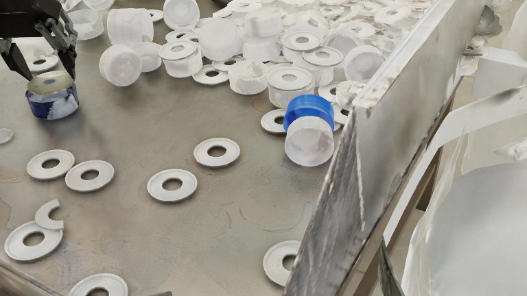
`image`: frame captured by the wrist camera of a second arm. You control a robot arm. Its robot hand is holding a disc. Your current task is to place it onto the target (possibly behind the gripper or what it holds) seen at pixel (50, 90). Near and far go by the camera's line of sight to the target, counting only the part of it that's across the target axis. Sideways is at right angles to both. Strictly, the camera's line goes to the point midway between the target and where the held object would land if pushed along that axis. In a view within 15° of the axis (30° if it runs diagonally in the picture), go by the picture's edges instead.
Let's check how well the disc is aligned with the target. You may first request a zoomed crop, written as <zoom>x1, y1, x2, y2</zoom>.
<zoom>0, 30, 120, 150</zoom>
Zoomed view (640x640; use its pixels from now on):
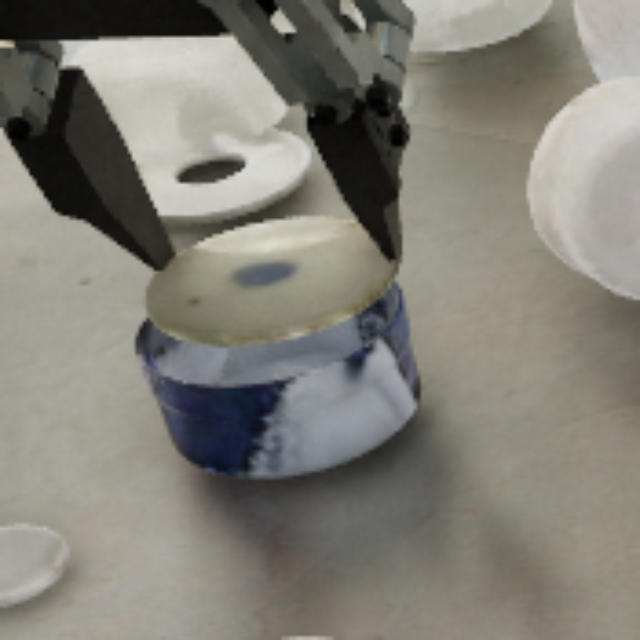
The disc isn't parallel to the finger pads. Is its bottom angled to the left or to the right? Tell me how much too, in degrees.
Can't tell exactly from this view: probably between 16° left and 50° right. I'd look again from closer, or from another side.
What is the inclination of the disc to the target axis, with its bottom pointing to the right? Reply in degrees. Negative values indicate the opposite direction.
0
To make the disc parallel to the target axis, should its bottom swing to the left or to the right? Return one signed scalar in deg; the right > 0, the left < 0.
0
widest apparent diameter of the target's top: 275 px
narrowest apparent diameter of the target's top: 123 px
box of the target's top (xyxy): [133, 256, 403, 389]
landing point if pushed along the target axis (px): (288,332)
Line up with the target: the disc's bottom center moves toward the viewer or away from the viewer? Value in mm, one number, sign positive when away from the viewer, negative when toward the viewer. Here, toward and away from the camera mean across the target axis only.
7.6
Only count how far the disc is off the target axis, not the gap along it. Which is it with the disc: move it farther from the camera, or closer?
Move it farther from the camera, 7.6 mm.
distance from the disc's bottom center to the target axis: 8.3 mm
